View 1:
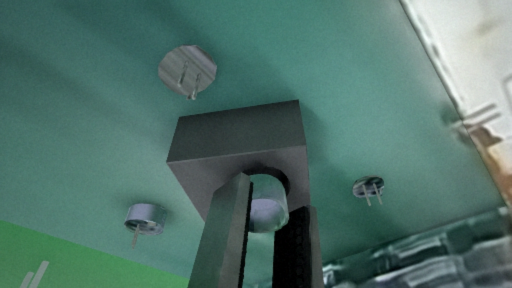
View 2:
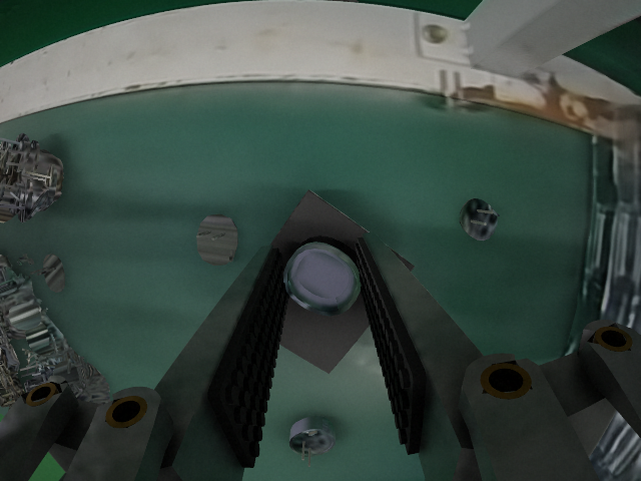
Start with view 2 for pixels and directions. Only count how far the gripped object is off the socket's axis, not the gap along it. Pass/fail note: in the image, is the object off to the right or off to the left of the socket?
Off to the left
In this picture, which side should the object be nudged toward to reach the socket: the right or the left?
It should be nudged toward the right.
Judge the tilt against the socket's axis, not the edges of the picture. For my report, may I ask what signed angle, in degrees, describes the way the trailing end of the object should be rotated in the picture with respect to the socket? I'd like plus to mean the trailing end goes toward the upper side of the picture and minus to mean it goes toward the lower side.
-5°
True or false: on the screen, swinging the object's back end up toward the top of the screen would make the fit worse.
True
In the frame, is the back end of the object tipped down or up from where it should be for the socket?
up
